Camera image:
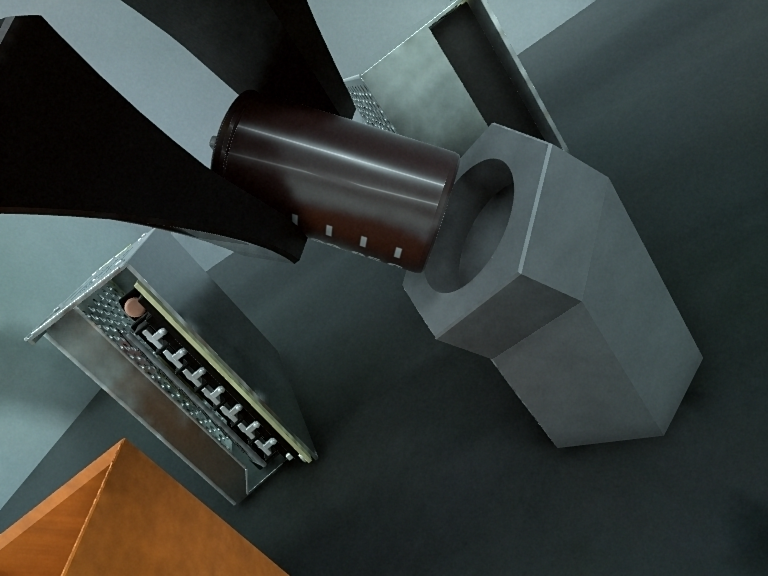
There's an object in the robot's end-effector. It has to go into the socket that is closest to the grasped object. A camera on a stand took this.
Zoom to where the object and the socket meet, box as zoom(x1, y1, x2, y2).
zoom(200, 20, 600, 420)
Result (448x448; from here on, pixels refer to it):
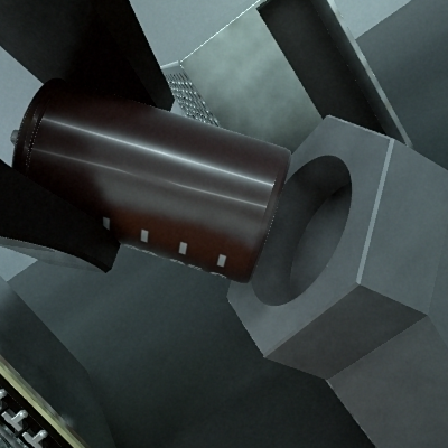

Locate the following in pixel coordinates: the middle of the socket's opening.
[296, 230]

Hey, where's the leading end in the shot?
[271, 219]

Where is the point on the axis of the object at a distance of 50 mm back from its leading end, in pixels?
[41, 146]

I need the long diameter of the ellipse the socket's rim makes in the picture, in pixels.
164 px

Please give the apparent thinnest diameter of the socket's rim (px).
78 px

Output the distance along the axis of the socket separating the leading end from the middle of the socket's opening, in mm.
6.5 mm

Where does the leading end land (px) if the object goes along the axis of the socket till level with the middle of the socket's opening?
[296, 231]

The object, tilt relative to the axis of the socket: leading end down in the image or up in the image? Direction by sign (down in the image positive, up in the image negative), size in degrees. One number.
-8

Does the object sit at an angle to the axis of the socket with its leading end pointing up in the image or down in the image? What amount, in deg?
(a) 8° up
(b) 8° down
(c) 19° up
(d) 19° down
a

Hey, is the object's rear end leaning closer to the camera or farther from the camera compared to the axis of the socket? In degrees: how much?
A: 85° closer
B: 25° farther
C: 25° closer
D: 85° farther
B

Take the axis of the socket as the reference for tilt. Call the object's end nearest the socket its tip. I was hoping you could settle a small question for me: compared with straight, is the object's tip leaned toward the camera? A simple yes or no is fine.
Yes

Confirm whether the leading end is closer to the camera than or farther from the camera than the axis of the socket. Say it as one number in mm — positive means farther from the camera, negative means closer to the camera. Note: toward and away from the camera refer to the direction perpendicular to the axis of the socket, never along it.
-0.3

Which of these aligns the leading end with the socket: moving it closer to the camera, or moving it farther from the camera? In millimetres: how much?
farther, 0.3 mm

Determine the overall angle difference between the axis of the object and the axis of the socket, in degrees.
26°
